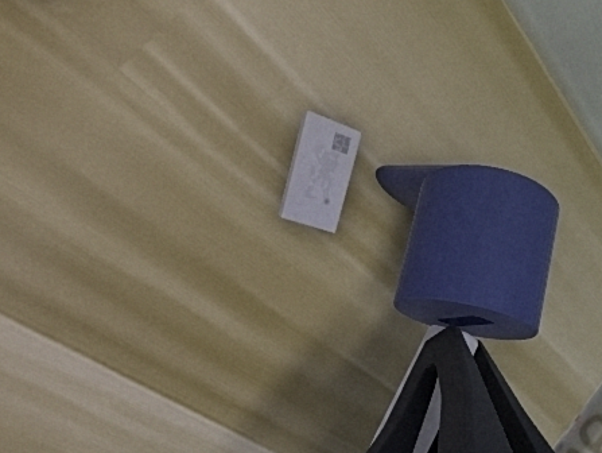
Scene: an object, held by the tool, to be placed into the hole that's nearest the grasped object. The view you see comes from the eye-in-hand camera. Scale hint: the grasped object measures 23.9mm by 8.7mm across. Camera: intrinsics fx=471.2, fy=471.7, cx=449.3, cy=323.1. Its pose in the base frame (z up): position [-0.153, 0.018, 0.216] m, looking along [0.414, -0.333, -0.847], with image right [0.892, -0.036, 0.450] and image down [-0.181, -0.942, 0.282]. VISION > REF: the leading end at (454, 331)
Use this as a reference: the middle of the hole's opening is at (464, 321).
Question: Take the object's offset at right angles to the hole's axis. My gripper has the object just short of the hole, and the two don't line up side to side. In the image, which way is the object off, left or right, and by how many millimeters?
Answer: Left, 2.7 mm
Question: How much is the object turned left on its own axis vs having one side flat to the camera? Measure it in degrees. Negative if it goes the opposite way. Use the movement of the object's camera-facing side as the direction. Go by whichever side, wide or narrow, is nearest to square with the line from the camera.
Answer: -31.8
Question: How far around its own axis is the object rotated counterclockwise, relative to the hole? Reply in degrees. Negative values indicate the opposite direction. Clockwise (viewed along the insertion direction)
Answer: -0.6
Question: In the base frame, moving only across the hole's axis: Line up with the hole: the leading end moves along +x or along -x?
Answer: +x
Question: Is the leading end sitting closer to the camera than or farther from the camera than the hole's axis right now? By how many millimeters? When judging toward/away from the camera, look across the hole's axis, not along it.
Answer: Can't tell exactly from this view: somewhere between 6.0 mm closer and 4.0 mm farther. A closer look or another angle would help.
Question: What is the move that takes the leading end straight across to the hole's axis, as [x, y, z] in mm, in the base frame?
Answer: [3.6, -2.6, -1.6]
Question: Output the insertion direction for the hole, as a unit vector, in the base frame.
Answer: [0.44, 0.83, -0.34]
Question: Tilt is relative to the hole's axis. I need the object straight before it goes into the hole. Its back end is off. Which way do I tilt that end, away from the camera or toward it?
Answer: Toward the camera.
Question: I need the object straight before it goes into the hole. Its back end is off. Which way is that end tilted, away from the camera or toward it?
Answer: Away from the camera.
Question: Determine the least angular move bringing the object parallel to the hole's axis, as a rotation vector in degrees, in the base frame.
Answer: [-7, 7, 10]
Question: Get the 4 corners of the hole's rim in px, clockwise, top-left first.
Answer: (434, 319), (475, 315), (497, 323), (455, 326)
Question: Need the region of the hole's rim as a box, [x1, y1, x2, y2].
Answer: [434, 315, 497, 326]
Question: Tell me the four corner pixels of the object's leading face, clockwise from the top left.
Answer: (429, 322), (464, 330), (482, 340), (446, 332)
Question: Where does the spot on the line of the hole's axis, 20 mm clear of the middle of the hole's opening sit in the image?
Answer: (453, 376)
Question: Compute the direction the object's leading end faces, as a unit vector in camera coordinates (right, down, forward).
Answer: [0.43, -0.89, 0.15]
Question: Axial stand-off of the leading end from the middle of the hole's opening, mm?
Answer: 4.8 mm
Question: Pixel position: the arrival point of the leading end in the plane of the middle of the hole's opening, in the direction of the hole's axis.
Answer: (457, 317)
